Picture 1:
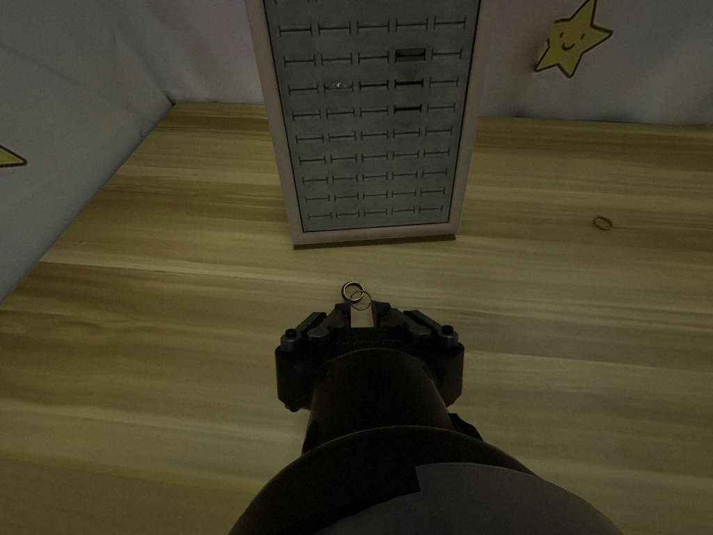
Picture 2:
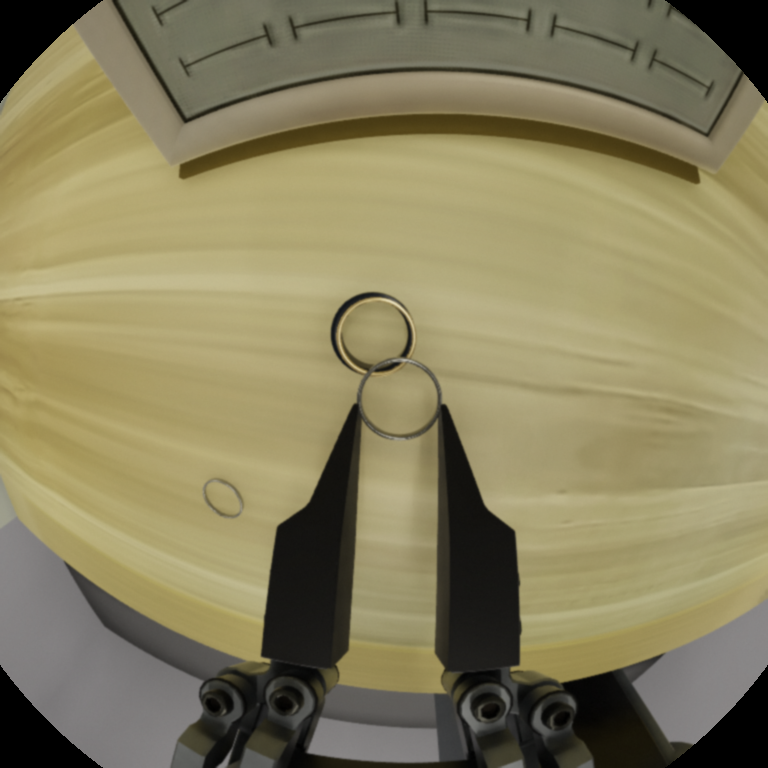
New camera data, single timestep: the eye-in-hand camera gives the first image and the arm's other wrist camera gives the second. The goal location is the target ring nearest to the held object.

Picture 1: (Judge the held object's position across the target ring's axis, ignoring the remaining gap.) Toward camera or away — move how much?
14 mm away from the camera.
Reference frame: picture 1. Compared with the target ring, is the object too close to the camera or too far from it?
Too close
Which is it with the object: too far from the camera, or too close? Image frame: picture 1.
Too close to the camera, 14 mm.
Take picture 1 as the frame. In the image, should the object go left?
Yes
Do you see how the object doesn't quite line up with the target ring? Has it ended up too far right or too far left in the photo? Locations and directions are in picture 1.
It's ended up too far right.
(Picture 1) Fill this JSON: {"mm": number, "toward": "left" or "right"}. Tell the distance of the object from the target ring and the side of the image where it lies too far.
{"mm": 7, "toward": "right"}
